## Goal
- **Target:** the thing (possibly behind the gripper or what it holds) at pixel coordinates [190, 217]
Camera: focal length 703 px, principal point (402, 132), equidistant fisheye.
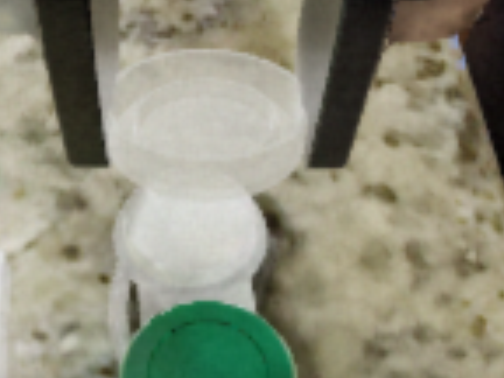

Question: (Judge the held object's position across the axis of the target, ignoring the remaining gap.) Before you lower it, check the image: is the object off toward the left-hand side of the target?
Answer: No
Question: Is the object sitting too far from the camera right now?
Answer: No
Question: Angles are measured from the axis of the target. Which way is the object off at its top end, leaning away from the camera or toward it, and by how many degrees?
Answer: Away from the camera, 19.8°
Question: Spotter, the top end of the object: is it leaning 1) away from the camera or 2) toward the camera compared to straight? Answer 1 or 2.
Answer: 1
